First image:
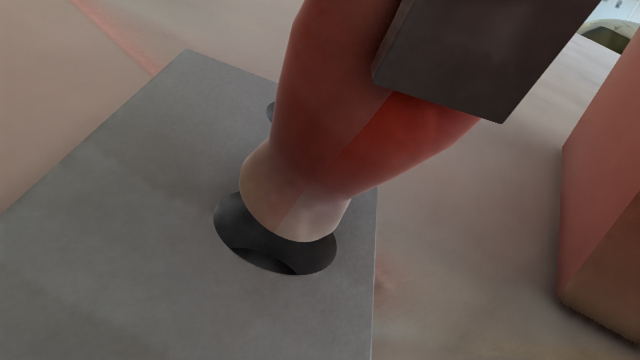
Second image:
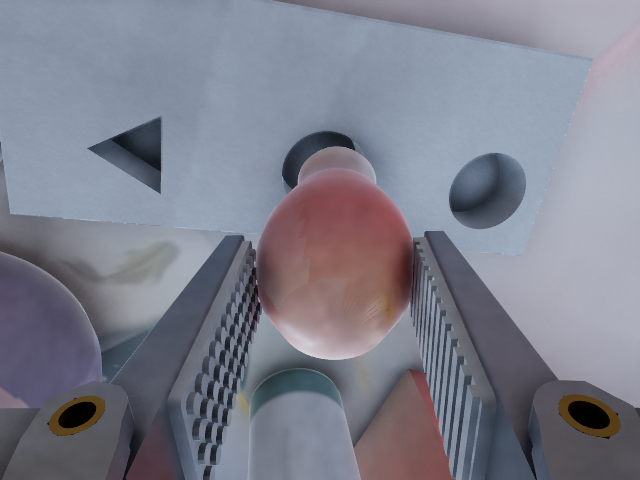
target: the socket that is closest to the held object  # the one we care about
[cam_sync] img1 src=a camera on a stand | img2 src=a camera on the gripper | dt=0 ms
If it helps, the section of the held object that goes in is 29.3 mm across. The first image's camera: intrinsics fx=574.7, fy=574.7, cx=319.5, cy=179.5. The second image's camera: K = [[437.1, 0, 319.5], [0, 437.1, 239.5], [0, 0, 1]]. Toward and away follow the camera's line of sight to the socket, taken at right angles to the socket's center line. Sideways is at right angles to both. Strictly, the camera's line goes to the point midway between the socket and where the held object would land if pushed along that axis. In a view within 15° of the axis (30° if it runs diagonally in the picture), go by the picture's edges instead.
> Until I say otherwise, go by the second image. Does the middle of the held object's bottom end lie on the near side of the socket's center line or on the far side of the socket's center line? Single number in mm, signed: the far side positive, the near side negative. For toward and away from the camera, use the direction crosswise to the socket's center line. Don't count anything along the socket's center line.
2

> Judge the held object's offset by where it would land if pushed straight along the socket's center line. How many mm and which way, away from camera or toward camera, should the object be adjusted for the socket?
2 mm toward the camera.

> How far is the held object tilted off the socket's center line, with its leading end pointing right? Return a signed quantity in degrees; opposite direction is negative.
13.7

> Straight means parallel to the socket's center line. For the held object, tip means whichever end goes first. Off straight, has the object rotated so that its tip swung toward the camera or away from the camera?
Toward the camera

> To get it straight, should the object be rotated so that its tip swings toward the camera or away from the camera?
Away from the camera
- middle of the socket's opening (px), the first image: (276, 229)
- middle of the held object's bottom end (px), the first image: (286, 199)
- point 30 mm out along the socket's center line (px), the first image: (317, 127)
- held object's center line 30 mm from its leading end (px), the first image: (351, 113)
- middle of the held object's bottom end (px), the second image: (336, 180)
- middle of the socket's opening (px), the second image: (325, 174)
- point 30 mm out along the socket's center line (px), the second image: (339, 200)
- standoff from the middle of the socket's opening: 7 mm
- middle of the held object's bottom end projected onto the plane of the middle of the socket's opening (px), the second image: (333, 174)
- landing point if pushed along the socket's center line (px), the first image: (277, 222)

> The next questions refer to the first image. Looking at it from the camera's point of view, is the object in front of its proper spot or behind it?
behind

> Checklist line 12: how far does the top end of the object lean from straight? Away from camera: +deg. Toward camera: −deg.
-7.8°

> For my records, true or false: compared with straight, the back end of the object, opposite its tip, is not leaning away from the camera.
True
